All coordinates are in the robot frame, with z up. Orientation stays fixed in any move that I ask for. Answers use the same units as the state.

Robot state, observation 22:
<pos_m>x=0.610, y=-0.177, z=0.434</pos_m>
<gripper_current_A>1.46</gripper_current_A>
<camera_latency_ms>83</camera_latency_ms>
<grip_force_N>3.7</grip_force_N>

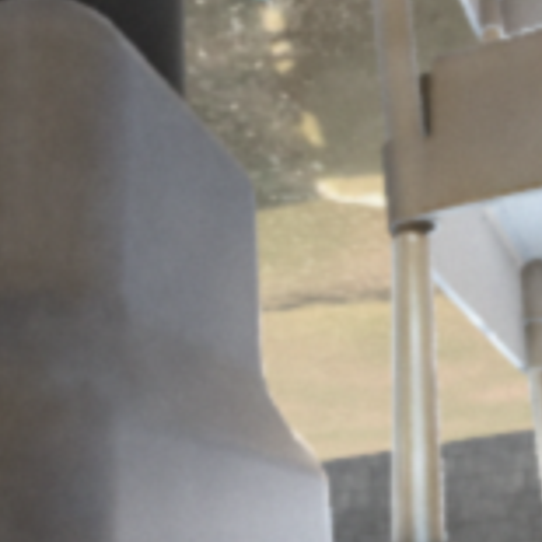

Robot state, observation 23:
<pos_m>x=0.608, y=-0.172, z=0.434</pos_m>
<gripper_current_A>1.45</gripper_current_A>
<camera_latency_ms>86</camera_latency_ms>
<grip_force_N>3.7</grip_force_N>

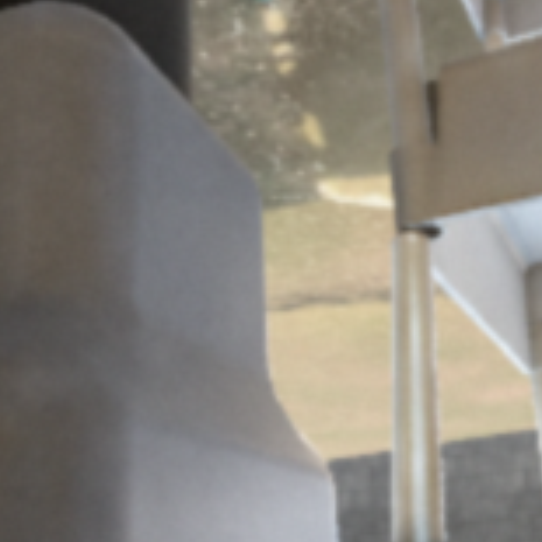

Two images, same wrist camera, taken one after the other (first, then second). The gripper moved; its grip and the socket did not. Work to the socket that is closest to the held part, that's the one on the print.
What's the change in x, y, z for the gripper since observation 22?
x=-0.002, y=0.005, z=0.000
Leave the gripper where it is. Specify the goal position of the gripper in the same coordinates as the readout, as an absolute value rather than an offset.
x=0.608, y=-0.172, z=0.434
